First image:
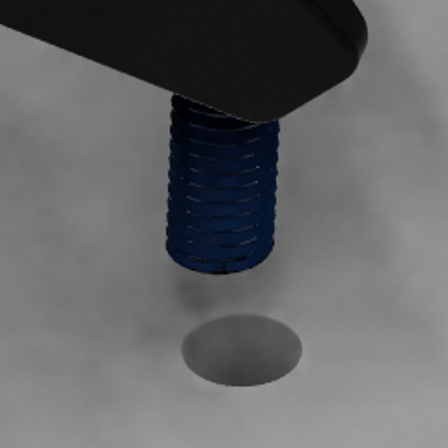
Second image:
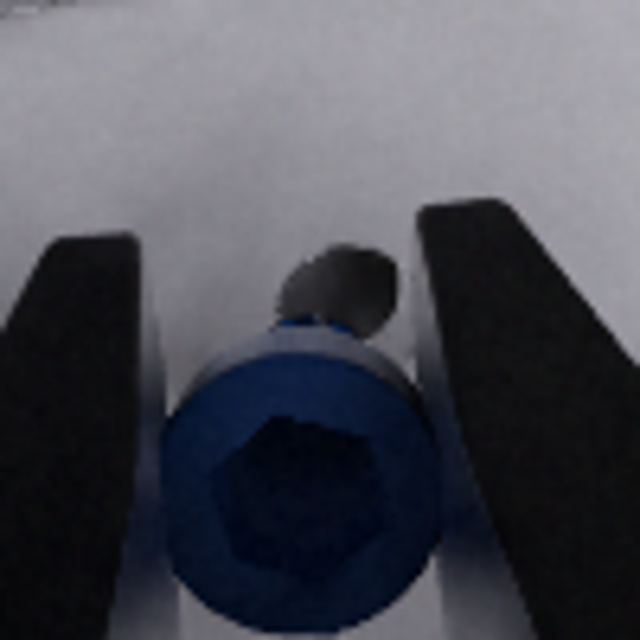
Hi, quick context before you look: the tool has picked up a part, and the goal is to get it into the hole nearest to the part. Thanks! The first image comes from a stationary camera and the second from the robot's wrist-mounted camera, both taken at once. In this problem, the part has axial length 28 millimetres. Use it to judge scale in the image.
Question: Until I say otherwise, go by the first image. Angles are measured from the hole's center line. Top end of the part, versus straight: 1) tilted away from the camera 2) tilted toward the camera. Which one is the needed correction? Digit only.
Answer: 2

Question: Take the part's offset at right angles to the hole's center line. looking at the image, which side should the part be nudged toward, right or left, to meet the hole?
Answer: right

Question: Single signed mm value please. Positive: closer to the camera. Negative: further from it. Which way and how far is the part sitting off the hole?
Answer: -3

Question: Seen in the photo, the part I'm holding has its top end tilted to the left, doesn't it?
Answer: No

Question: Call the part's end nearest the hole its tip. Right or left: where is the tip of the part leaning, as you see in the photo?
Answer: left
